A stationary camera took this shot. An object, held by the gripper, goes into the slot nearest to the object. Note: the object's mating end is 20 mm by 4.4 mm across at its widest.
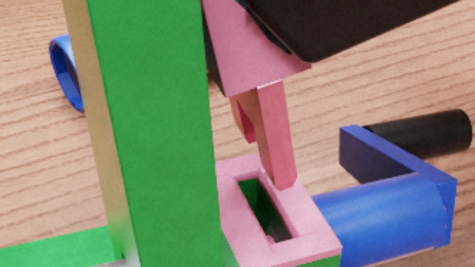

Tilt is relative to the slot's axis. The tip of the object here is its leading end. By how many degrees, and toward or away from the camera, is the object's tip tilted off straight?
6 degrees, away from the camera.

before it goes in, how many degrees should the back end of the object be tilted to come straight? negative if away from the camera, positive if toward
-6°

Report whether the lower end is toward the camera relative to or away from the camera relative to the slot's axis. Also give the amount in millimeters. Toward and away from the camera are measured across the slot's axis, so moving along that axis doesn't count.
0.5 mm away

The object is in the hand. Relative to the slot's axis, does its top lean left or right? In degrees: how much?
10 deg left

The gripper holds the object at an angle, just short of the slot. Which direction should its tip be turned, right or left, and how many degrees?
Left, 10 degrees

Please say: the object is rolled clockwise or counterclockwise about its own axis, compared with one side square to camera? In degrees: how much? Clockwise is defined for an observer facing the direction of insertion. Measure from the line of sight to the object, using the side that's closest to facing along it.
15 deg counterclockwise

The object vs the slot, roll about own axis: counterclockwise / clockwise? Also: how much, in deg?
1 deg counterclockwise

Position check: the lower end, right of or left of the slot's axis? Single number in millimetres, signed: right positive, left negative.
0.3
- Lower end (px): [266, 158]
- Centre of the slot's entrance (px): [263, 203]
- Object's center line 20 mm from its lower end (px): [248, 66]
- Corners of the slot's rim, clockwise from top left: [232, 174], [258, 169], [297, 235], [269, 242]
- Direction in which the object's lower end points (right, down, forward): [0.06, 0.60, 0.80]
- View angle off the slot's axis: 48 deg
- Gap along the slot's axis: 10.9 mm
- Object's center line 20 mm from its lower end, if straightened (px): [270, 59]
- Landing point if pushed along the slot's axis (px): [265, 202]
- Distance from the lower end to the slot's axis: 0.6 mm
